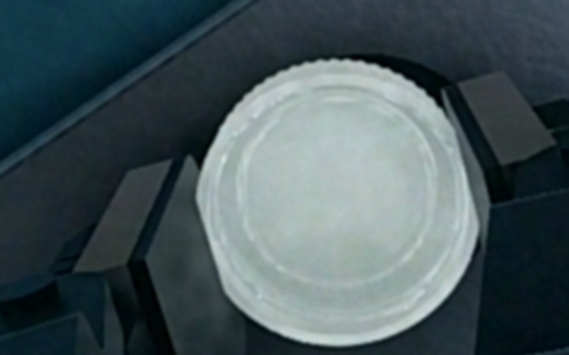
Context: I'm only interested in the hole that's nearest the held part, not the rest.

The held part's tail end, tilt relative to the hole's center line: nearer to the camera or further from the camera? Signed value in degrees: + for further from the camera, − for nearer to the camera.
0

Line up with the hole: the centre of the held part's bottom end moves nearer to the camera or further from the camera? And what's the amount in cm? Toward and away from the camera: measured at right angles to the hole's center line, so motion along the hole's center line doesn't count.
0.05 cm further

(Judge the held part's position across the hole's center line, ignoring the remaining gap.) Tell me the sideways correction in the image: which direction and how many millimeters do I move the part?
Right, 3.3 mm

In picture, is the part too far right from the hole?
No
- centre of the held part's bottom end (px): [336, 184]
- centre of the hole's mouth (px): [366, 185]
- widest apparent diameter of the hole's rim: 267 px
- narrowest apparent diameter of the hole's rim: 254 px
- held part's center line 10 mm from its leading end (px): [337, 210]
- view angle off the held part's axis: 16 deg
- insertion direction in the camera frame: [-0.01, -0.25, 0.97]
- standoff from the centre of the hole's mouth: 0.07 cm
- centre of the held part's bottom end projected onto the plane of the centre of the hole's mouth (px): [336, 182]
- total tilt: 0 deg
